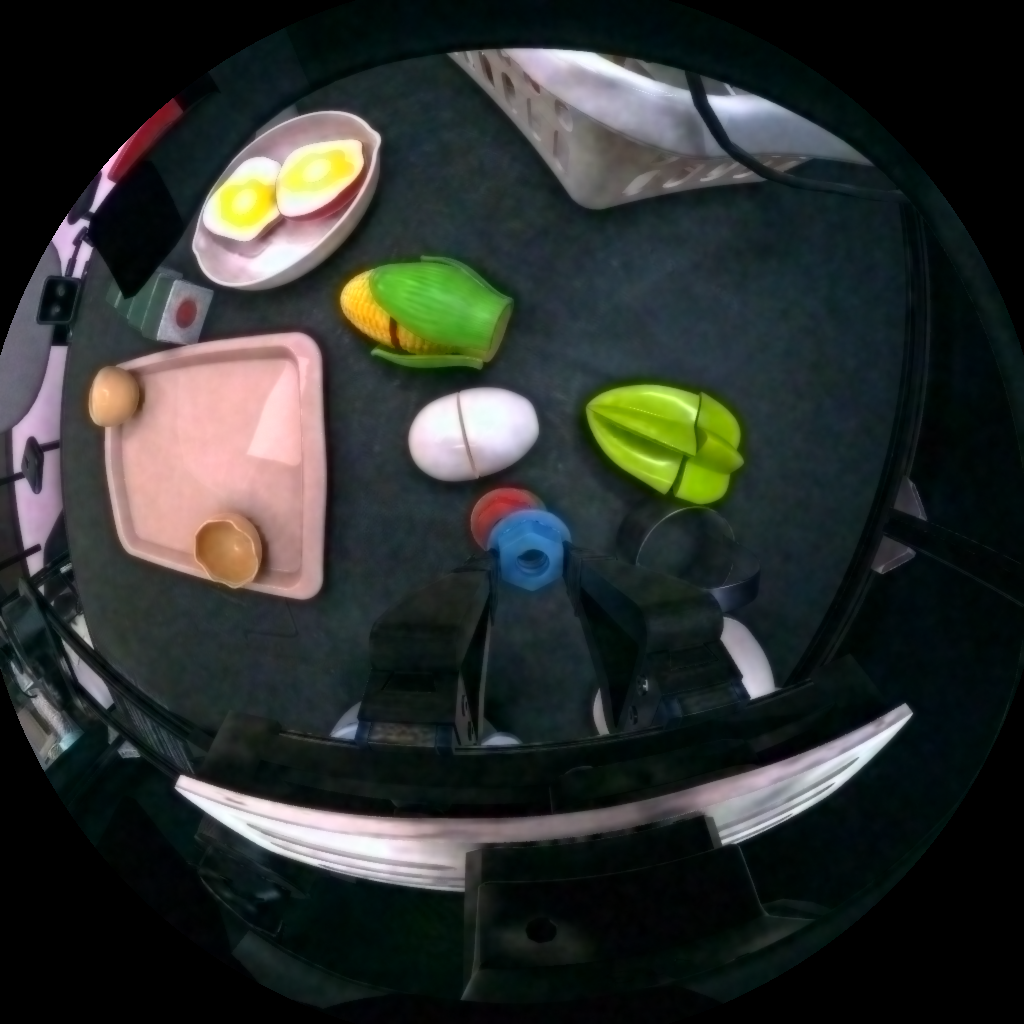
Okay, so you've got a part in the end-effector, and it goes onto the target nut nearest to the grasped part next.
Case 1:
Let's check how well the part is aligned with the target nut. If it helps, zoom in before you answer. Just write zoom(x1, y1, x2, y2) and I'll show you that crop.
zoom(410, 470, 580, 640)
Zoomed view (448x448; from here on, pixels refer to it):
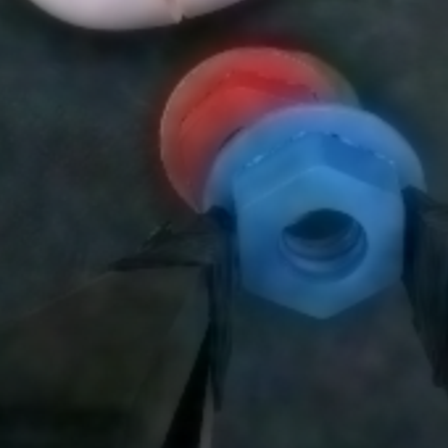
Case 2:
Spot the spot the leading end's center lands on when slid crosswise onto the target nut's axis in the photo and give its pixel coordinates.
[257, 189]
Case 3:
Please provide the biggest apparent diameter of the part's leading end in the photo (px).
222 px
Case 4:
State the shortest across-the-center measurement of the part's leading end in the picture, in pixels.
187 px
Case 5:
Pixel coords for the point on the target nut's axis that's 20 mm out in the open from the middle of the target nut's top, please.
[257, 205]
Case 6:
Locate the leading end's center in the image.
[314, 199]
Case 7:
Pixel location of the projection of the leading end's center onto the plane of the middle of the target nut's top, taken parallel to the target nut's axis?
[309, 172]
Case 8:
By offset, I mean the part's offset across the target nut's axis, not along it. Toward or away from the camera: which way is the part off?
Away from the camera
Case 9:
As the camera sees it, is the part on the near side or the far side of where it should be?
the far side
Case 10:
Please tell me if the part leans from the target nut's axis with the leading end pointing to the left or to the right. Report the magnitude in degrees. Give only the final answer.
0°
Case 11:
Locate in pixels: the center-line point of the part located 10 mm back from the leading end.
[320, 235]
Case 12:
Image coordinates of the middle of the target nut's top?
[257, 162]
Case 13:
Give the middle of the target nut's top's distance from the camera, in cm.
16.2 cm
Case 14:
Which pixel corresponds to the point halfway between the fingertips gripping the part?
[315, 223]
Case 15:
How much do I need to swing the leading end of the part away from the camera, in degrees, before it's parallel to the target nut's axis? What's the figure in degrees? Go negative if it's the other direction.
+11
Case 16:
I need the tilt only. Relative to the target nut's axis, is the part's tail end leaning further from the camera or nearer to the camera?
Further
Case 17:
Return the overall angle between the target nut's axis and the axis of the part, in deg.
11°
